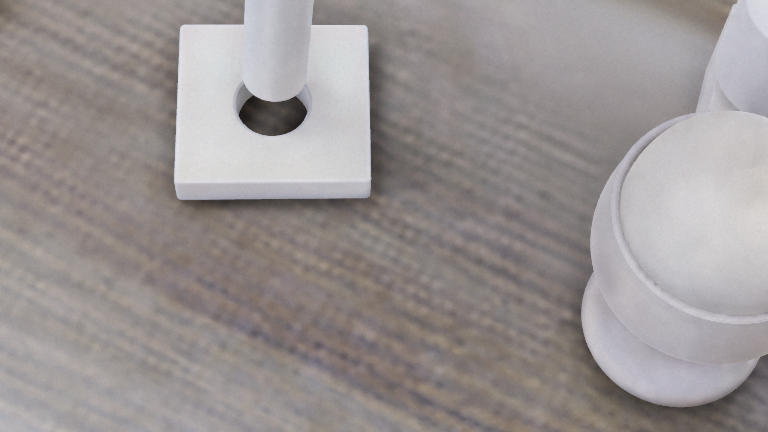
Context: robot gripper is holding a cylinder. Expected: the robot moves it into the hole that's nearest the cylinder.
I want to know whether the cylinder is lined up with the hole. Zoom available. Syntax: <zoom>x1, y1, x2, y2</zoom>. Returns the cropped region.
<zoom>160, 0, 350, 190</zoom>
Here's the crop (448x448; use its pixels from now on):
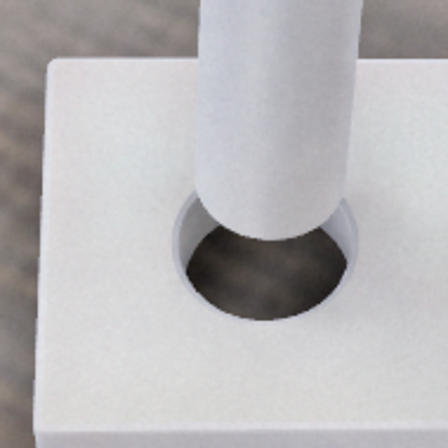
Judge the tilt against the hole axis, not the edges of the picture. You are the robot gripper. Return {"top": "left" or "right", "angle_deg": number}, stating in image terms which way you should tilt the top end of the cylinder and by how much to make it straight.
{"top": "left", "angle_deg": 3}
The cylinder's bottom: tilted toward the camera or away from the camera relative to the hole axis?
Toward
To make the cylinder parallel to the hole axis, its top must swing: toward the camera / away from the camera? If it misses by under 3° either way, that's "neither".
Toward
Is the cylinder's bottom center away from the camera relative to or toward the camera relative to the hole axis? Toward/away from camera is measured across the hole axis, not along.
Away
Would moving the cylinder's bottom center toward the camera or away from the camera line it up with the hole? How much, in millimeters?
Toward, 2.0 mm
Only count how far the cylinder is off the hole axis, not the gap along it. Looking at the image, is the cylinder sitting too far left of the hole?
No
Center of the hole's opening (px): (265, 242)
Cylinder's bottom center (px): (270, 178)
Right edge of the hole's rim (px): (352, 238)
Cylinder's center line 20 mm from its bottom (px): (274, 56)
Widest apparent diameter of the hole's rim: 172 px
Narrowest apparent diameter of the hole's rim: 150 px
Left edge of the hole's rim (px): (178, 246)
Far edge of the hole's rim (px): (261, 167)
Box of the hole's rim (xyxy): [179, 168, 351, 318]
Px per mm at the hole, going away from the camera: 8.7
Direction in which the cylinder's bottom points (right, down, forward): [-0.08, 0.50, 0.86]
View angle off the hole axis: 29°
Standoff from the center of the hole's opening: 9.1 mm
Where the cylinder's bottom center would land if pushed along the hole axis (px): (272, 224)
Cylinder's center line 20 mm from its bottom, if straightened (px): (265, 70)
